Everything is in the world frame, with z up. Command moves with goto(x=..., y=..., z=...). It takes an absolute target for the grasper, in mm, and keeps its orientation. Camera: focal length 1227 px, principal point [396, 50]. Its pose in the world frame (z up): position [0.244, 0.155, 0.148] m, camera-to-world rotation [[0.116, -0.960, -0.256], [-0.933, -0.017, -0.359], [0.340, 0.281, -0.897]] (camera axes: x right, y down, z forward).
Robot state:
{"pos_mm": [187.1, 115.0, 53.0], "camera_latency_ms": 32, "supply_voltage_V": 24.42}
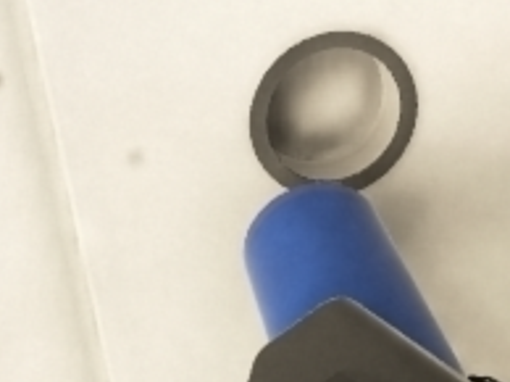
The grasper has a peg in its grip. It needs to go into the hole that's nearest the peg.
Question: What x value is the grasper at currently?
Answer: 187.1
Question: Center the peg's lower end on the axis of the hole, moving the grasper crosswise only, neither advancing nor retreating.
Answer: goto(x=197.3, y=109.2, z=53.0)
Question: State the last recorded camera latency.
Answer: 32 ms
